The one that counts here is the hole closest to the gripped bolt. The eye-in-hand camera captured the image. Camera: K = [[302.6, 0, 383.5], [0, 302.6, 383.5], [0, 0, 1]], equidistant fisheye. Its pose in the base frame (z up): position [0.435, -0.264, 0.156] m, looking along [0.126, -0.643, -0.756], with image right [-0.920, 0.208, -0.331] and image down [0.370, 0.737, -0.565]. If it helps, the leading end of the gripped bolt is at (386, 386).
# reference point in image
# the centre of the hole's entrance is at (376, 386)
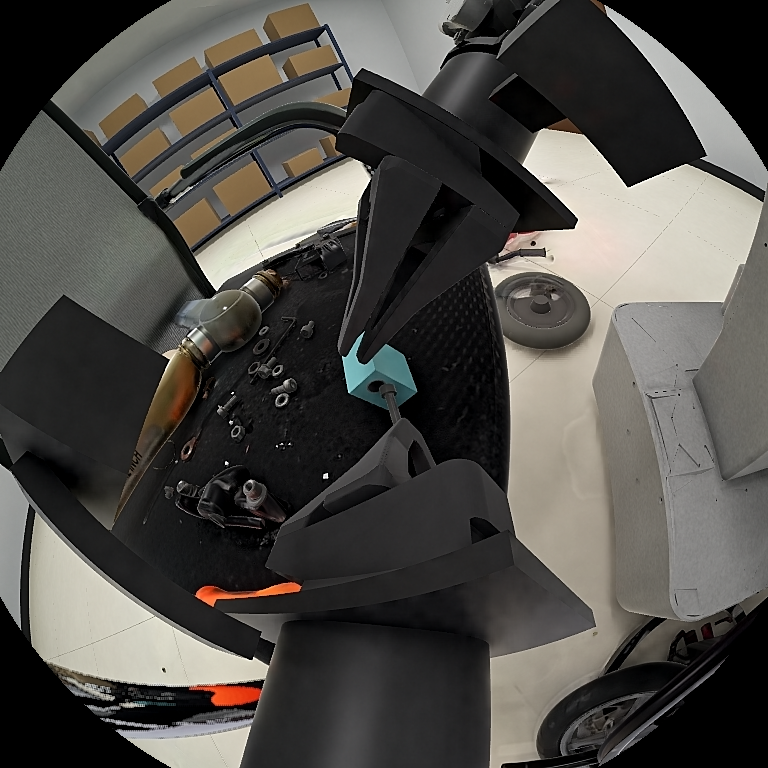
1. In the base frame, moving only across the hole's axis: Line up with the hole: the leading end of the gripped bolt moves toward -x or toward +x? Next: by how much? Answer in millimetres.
+x, 5 mm

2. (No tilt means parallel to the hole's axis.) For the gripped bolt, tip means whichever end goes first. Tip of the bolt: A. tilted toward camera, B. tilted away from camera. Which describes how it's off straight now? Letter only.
A
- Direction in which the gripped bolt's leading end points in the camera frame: [-0.24, -0.82, 0.51]
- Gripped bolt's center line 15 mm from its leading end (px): (393, 411)
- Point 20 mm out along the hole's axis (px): (384, 417)
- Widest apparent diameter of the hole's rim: 17 px
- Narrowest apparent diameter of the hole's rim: 11 px
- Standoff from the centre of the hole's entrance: 2 mm

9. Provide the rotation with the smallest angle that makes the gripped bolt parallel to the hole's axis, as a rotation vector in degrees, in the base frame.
[9, 0, 1]
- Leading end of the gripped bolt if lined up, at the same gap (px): (377, 389)

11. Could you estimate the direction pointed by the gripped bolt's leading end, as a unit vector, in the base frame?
[-0.02, -0.99, 0.16]
